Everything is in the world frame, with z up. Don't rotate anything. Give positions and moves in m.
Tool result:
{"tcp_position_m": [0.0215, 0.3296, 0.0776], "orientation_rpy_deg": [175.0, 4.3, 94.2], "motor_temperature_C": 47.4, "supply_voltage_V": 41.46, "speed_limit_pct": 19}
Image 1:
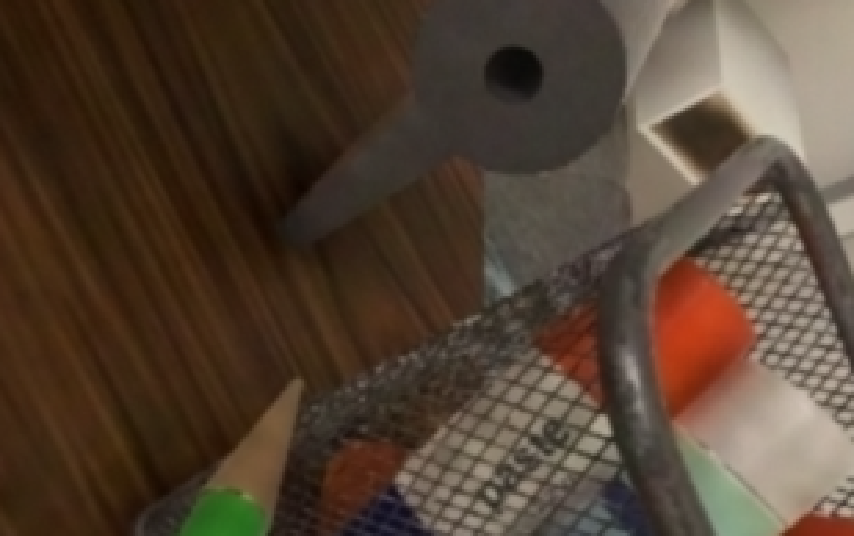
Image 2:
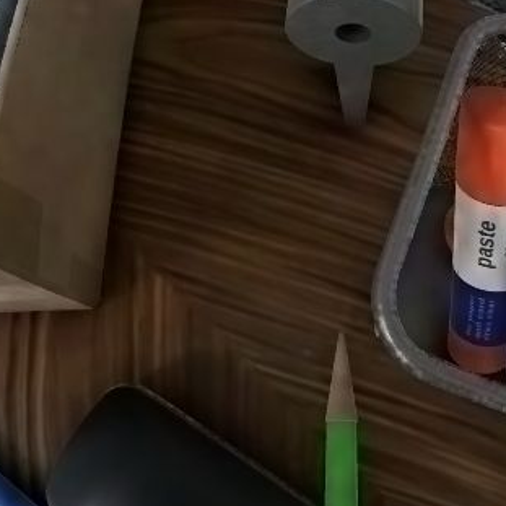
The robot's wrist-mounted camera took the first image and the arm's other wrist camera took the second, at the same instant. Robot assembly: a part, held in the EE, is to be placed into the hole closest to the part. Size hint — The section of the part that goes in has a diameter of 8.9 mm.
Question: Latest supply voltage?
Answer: 41.46 V

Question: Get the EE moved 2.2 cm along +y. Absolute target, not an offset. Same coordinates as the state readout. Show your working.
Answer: Now at [0.0215, 0.3296, 0.0776]
Move by [0.0000, 0.0220, 0.0000]
x: 0.0215 + 0.0000 = 0.0215
y: 0.3296 + 0.0220 = 0.3516
z: 0.0776 + 0.0000 = 0.0776
Final answer: [0.0215, 0.3516, 0.0776]
